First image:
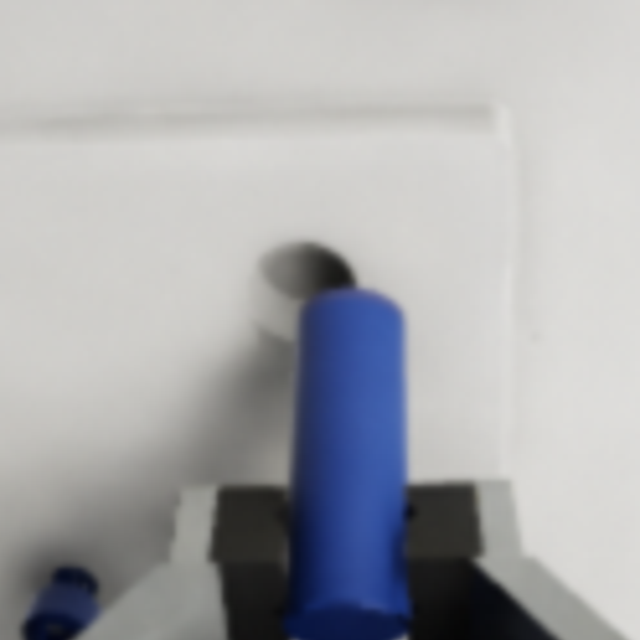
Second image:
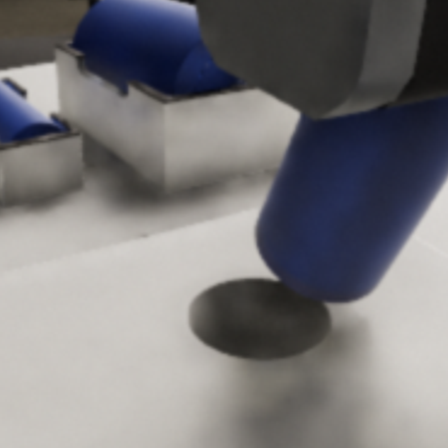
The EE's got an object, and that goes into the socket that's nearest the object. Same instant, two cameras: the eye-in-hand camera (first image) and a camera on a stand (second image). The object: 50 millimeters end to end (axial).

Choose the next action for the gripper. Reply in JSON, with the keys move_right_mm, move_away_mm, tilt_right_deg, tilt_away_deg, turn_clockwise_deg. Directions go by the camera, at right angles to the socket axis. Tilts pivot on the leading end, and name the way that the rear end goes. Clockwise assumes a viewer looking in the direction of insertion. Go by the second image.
{"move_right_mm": -6.5, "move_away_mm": -4.1, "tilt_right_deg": -15, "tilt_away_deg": 20, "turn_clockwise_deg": 0}
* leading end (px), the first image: (351, 319)
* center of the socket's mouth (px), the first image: (302, 292)
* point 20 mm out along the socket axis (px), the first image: (293, 357)
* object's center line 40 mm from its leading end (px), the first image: (347, 562)
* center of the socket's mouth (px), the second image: (259, 314)
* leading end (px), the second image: (319, 248)
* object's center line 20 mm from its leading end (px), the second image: (387, 120)
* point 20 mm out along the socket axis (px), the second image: (267, 154)
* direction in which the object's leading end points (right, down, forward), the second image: [-0.16, 0.68, 0.72]
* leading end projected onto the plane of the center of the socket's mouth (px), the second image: (314, 300)
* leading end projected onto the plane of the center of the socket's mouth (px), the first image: (352, 297)
